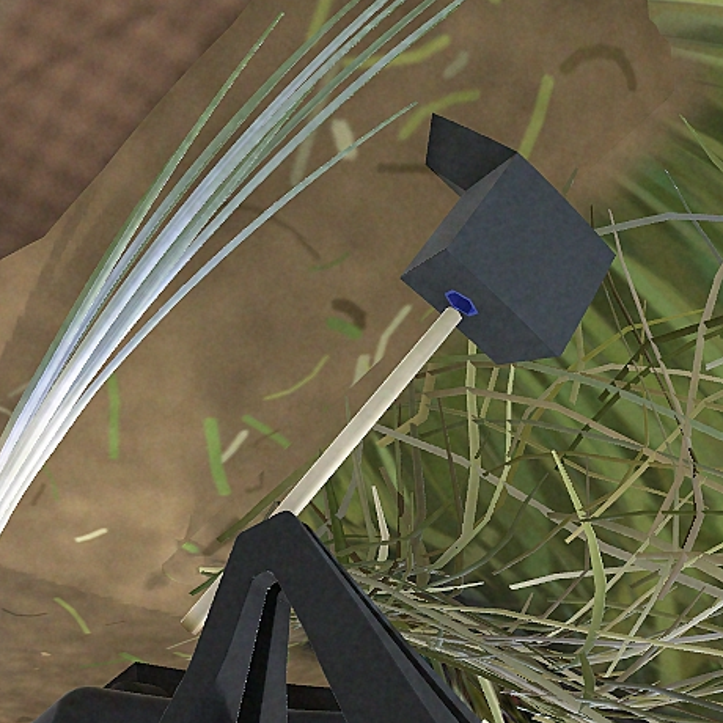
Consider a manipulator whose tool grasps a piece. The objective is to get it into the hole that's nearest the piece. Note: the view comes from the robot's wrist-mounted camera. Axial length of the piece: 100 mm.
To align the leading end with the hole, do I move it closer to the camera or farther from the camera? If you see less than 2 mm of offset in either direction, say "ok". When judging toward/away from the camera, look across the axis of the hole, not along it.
ok
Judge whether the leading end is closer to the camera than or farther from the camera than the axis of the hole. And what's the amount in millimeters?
Farther, 0.1 mm
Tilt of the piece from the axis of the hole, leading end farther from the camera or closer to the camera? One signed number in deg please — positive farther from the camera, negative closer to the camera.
3.2
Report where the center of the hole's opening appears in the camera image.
(461, 303)
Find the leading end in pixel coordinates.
(454, 313)
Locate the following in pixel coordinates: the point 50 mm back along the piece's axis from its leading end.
(327, 464)
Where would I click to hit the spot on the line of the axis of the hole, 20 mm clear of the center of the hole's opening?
(419, 363)
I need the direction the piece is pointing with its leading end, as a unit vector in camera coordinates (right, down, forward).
[0.64, -0.75, 0.14]
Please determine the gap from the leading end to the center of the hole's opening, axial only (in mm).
3.5 mm
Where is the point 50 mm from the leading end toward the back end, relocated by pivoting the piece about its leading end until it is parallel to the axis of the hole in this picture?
(340, 475)
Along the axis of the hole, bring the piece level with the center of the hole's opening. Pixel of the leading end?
(461, 303)
